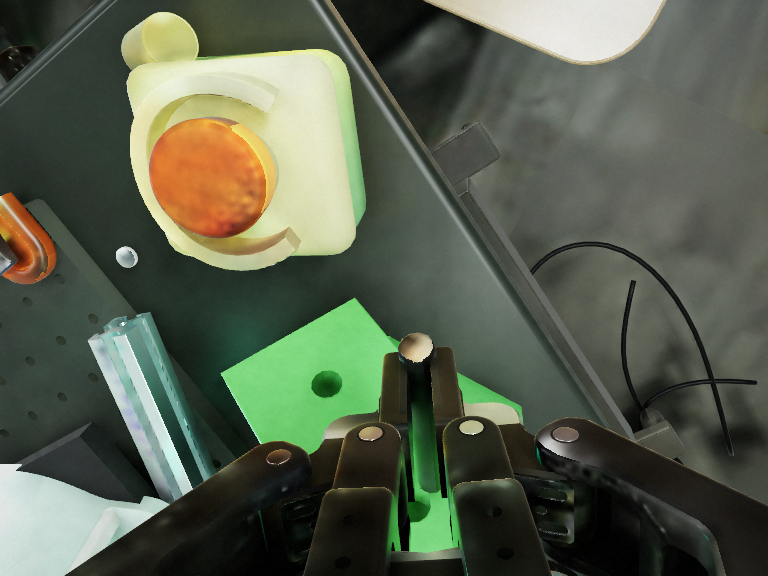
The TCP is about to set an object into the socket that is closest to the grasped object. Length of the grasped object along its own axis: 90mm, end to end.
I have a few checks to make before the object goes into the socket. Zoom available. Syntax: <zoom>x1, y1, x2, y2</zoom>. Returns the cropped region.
<zoom>370, 430, 490, 550</zoom>
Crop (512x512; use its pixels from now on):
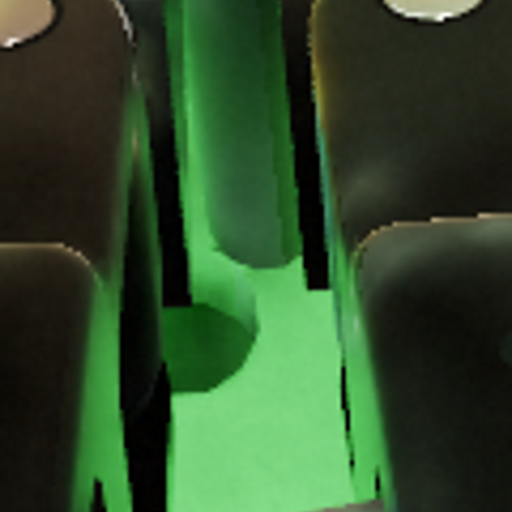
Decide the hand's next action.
Move the object 8.0 mm left and 5.0 mm towards the camera. Then slide it straight in.
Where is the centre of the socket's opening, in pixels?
(180, 317)
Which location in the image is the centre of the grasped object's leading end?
(263, 222)
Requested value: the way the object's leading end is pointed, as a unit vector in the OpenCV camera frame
[0.11, 0.62, 0.77]
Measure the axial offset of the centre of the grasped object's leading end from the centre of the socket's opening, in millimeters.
5.6
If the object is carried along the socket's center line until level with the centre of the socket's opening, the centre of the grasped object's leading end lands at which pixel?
(265, 249)
